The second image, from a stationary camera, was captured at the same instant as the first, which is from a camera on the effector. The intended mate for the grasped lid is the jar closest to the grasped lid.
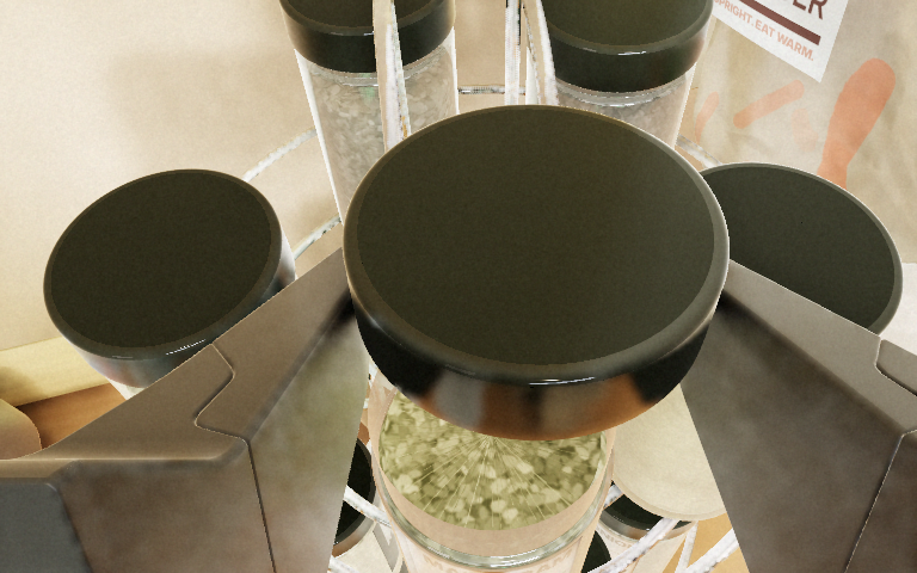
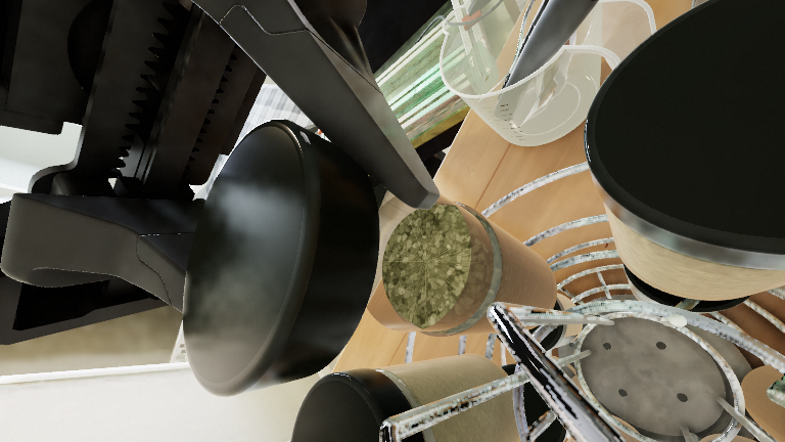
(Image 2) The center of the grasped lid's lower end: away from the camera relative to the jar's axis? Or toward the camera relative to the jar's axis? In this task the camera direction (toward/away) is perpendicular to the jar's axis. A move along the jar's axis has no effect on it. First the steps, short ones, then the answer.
Image 2: leading end at x=297, y=251, jar at x=425, y=261
Image 1: leading end at x=528, y=285, jar at x=491, y=432
Let g be the gap along the axis, d the offset away from image 2's camera, and s the offset downward in image 2
s ≈ 5.5 mm
In image 2 it looks 25.2 mm out along the axis: 0.58 g + 0.81 d - 0.05 s = 25.2
In image 1 it looks 18.5 mm out along the axis: 0.4 g - 0.76 d + 0.51 s = 18.5
Solving: g = 41.9 mm, d = 1.4 mm
Answer: Away

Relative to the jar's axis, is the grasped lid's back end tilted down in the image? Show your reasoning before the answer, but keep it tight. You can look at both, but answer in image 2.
Leading end at x=297, y=251
10 mm back along its center line: x=245, y=244
If it were straight, that would be at x=245, y=240
The difference has a component of 3.6 px down in the image
At about 5.9 px/mm, that's 3.6 / 5.9 = 0.6 mm
Its back end leans asin(0.6 / 10) = 3° that way, so its leading end points up in the image
Answer: Yes

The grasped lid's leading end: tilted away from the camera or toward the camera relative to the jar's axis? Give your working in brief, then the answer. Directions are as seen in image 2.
If it were straight, the grasped lid would be seen about 62° from end-on
It's seen about 59° from end-on
Its back end leans 62 - 59 = 3° toward the camera, so its leading end points away from the camera
Answer: Away

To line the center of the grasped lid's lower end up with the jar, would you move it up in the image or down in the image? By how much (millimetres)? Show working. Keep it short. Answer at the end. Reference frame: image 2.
Leading end at x=297, y=251, jar at x=425, y=261
Gap along the axis ≈ 41.8 mm
Pushed straight on, it lands at x=418, y=278
Its miss has a component of 17.9 px down in the image
Scale that way ≈ 3.24 px/mm
Offset = 17.9 / 3.24 = 5.5 mm
Answer: Up, 5.5 mm
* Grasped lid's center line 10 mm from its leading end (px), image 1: x=532, y=231
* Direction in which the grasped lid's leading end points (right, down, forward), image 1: [0.03, 0.64, 0.77]
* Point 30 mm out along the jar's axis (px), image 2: x=352, y=239
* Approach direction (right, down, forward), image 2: [0.65, 0.28, 0.70]
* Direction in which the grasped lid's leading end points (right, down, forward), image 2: [0.62, 0.22, 0.75]
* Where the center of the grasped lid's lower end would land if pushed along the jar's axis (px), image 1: x=521, y=421

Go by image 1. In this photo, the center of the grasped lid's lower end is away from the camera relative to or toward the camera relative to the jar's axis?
Away

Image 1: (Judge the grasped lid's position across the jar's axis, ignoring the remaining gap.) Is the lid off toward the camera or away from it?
away
